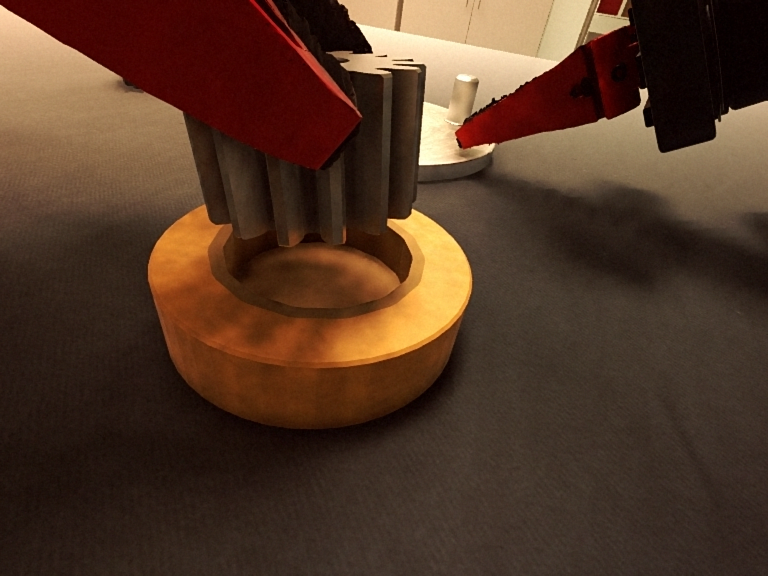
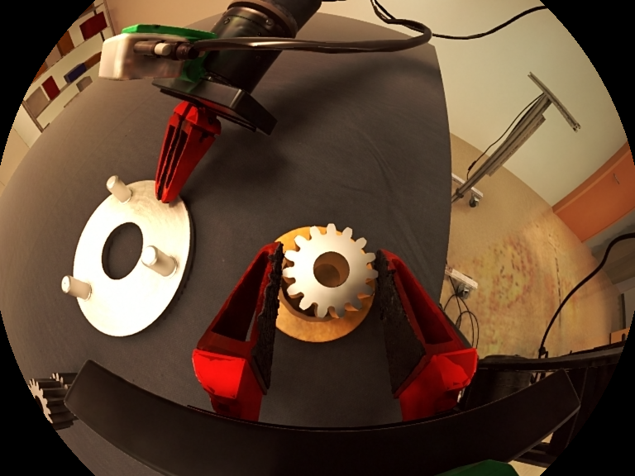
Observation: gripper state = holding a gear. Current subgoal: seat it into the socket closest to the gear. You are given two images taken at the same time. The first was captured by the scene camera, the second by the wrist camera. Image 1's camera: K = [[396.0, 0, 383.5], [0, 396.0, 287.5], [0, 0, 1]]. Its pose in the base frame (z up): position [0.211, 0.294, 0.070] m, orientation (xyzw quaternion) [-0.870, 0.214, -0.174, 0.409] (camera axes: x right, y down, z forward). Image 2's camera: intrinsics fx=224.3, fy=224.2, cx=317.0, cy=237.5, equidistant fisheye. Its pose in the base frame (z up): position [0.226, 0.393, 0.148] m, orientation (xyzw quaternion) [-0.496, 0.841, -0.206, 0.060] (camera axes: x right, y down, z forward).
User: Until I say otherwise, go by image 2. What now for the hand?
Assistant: Tilt the gear's back end 3 deg right and 6 deg up in the image, pivoting on its lower end. Move the gear 0.0031 m left and 0.0016 m up in the image. Then guide it straight in.

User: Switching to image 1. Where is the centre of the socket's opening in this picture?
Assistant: [321, 248]

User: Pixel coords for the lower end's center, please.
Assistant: [314, 198]

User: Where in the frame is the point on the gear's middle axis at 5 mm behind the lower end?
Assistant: [312, 175]

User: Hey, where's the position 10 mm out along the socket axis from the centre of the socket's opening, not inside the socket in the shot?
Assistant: [322, 209]

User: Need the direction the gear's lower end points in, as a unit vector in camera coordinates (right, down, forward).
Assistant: [-0.03, 0.82, 0.57]

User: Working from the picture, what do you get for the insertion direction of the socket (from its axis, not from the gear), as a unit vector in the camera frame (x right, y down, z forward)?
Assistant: [-0.13, 0.79, 0.60]

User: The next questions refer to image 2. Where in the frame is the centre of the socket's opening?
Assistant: [317, 280]

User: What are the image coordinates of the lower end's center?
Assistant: [325, 277]

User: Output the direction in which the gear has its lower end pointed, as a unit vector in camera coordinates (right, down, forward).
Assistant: [-0.06, 0.31, 0.95]

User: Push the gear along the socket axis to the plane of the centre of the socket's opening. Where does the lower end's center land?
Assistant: [322, 283]

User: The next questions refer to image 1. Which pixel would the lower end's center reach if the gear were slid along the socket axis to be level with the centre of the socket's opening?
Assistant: [313, 254]
